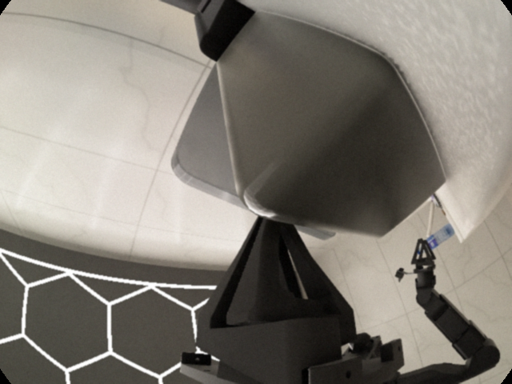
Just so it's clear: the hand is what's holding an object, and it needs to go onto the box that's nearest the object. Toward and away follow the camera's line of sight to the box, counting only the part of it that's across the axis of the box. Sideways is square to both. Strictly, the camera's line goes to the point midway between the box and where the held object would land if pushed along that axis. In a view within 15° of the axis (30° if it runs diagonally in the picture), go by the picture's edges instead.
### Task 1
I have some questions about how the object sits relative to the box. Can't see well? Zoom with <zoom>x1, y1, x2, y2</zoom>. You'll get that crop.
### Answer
<zoom>90, 40, 390, 340</zoom>
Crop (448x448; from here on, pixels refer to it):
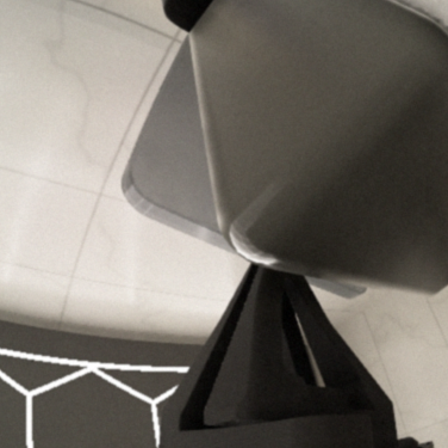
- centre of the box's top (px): [301, 137]
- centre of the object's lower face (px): [264, 129]
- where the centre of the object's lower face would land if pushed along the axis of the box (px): [280, 108]
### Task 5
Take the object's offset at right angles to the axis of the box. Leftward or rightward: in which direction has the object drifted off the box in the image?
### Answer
Leftward
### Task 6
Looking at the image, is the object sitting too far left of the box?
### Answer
Yes
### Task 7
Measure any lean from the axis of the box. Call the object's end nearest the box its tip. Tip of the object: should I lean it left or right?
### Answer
Left.
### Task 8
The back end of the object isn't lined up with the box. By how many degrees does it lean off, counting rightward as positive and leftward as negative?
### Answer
-4°
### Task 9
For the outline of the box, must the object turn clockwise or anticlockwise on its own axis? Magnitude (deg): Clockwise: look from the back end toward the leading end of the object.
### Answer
clockwise, 9°
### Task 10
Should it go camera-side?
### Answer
Yes.
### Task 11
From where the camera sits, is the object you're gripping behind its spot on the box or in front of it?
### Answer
Behind
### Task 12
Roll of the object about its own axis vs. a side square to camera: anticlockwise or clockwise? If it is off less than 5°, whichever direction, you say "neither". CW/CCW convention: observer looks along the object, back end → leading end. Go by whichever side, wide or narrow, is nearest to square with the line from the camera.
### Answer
clockwise
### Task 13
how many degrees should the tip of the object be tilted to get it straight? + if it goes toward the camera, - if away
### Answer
-3°
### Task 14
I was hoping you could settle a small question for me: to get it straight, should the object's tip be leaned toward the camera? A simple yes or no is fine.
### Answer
No
